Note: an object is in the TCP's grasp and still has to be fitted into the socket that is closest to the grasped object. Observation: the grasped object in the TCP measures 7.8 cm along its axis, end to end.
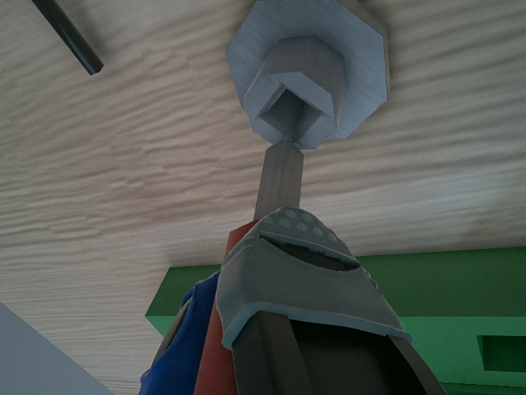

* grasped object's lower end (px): (285,148)
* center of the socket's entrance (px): (289,114)
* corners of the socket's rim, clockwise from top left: (282,85), (321,112), (295,140), (259,115)
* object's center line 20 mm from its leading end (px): (278,200)
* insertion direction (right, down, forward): [0.26, -0.68, 0.68]
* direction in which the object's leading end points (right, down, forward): [0.12, -0.71, 0.69]
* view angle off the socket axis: 36°
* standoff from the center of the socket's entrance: 3.3 mm
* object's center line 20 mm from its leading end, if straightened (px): (266,198)
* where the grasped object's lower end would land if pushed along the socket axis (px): (288,141)

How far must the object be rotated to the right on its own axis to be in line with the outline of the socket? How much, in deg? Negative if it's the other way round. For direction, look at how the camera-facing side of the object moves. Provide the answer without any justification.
-19

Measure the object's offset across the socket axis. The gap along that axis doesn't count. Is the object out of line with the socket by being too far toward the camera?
No

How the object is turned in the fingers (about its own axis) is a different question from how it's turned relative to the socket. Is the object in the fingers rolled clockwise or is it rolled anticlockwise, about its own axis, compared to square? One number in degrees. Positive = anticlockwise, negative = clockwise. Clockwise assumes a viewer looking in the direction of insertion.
-19
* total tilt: 8°
